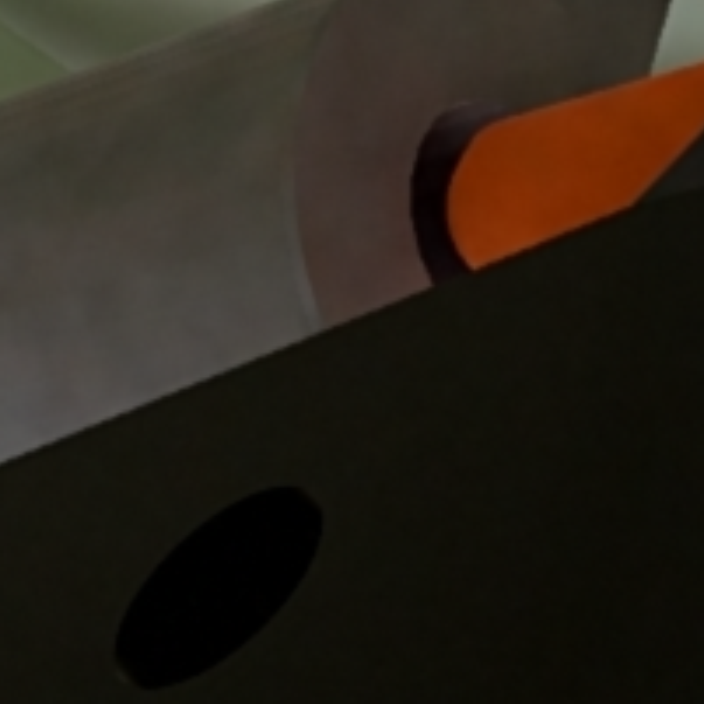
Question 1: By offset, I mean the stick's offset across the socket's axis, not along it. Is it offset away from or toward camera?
Toward
